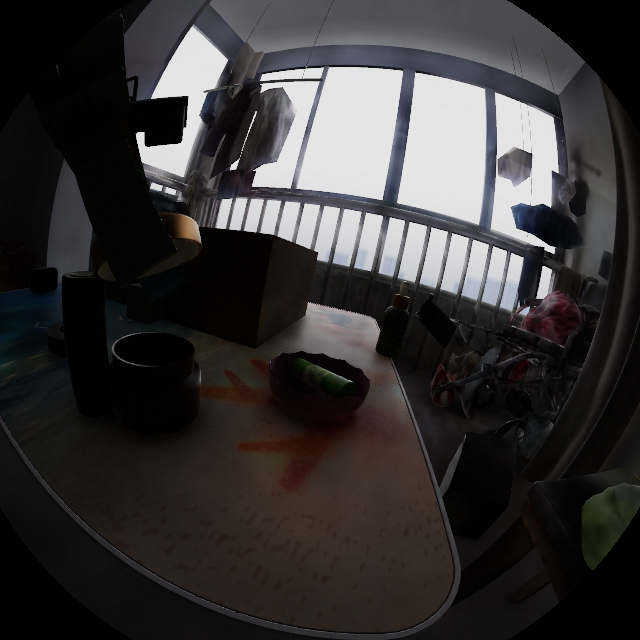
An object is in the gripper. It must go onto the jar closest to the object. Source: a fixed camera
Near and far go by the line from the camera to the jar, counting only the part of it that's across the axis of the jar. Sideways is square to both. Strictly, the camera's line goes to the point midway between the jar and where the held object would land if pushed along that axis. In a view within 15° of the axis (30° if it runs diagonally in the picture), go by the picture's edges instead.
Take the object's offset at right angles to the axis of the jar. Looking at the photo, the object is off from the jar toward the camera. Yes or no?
Yes
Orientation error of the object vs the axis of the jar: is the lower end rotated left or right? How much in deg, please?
right, 17°
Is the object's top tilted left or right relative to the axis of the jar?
left
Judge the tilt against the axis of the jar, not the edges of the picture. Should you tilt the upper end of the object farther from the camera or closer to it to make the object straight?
closer
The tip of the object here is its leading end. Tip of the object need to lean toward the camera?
No
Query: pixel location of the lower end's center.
(148, 262)
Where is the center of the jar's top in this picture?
(153, 346)
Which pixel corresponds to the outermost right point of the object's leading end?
(201, 251)
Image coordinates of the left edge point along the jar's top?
(111, 346)
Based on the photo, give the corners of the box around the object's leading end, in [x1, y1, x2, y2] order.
[93, 238, 202, 282]
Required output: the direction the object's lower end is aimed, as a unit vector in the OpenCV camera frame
[0.27, 0.96, 0.11]
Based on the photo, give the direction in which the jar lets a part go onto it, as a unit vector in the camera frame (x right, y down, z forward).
[-0.20, 0.96, 0.22]
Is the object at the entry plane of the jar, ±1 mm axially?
no
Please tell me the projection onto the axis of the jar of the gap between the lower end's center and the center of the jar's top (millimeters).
43.8 mm
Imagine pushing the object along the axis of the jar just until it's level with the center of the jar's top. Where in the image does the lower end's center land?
(144, 350)
